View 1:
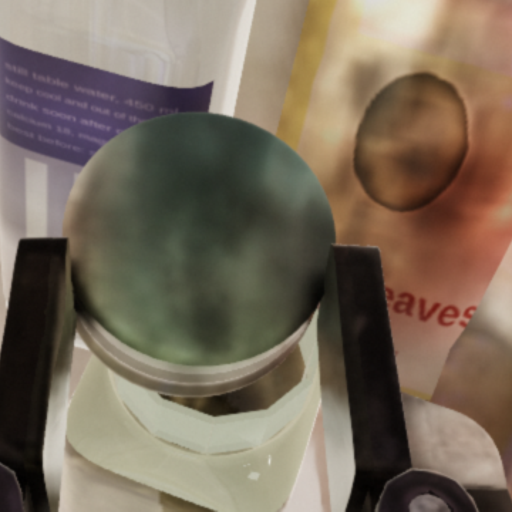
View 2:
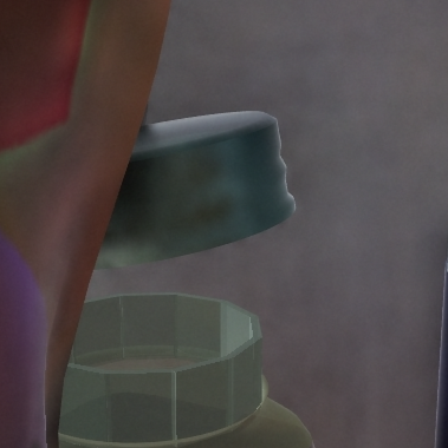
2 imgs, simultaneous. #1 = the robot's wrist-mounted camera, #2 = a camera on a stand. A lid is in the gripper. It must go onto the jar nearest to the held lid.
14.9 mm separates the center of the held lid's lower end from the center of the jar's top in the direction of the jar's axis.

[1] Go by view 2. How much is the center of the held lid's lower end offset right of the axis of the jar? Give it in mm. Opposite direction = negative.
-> 3.4

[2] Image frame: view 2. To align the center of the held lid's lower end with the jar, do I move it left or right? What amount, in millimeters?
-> 3.4 mm left

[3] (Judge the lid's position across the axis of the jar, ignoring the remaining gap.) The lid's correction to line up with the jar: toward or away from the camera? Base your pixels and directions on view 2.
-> Toward

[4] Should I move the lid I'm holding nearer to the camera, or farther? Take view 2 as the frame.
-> I should move it nearer.

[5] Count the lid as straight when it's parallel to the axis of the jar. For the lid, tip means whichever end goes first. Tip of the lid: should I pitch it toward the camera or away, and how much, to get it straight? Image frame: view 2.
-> Away, 3.7°

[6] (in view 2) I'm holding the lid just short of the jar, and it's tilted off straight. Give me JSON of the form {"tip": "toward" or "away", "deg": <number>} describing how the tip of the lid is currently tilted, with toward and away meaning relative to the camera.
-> {"tip": "toward", "deg": 3.7}

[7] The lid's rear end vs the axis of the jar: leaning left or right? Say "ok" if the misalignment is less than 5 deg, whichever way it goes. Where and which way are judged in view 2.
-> Left

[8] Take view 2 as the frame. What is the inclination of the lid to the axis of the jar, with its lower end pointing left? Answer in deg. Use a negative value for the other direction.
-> -10.6
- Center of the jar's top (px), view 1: (218, 323)
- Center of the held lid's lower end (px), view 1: (191, 267)
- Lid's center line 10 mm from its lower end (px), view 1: (195, 244)
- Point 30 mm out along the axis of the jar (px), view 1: (240, 227)
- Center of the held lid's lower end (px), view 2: (163, 232)
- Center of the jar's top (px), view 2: (144, 328)
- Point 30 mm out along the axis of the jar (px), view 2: (140, 149)
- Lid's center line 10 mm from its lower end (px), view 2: (151, 173)
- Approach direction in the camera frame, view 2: [-0.02, 0.97, 0.26]
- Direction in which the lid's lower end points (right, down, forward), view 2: [0.17, 0.96, 0.22]
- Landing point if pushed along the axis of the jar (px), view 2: (165, 316)
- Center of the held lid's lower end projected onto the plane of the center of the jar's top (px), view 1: (183, 312)
